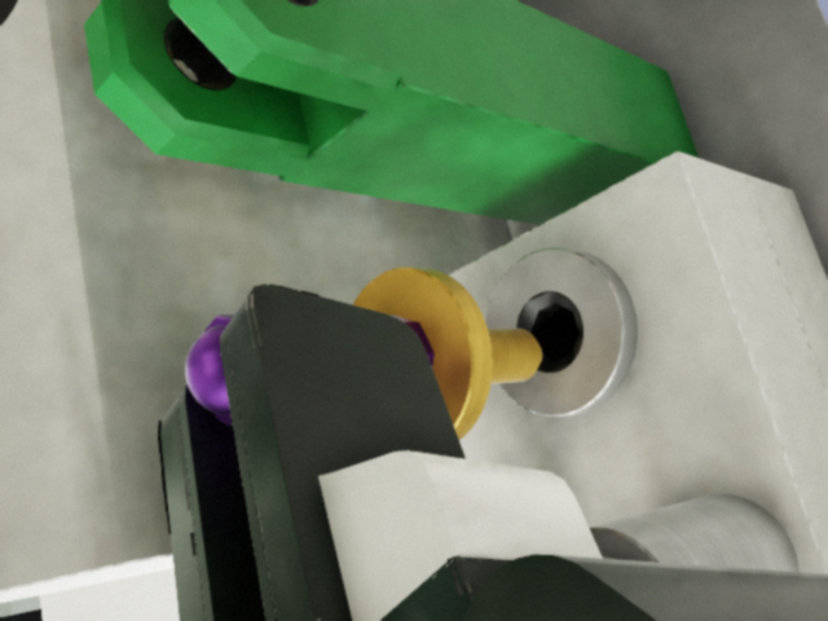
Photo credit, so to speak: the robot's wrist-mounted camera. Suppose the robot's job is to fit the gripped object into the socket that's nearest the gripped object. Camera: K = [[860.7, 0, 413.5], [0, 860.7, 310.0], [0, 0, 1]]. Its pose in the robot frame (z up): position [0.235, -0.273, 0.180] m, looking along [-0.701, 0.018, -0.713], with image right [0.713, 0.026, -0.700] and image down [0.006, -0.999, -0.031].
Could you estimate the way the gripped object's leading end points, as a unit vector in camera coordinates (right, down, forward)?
[0.69, 0.01, 0.72]
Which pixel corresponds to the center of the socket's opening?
(548, 331)
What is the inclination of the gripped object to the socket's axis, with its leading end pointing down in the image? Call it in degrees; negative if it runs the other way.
-1
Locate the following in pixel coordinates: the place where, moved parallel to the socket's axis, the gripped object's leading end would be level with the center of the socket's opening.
(543, 354)
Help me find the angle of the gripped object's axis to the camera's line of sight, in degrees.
36 degrees
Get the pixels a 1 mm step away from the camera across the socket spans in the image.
5.4
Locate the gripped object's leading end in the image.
(529, 354)
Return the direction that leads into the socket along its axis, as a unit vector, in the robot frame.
[0.00, 0.00, -1.00]
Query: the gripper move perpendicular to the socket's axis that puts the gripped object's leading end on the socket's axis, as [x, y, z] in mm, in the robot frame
[1.0, 3.5, 0.0]
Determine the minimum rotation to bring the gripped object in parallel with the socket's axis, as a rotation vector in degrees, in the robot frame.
[-1, -1, 0]
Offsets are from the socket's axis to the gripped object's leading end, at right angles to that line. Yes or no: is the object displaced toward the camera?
No
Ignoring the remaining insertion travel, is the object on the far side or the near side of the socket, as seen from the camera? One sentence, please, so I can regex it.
It is on the far side.
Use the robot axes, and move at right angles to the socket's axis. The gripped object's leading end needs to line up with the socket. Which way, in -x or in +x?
+x
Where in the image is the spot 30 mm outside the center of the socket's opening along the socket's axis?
(411, 328)
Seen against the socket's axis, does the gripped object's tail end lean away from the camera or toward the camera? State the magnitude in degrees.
toward, 1 degree
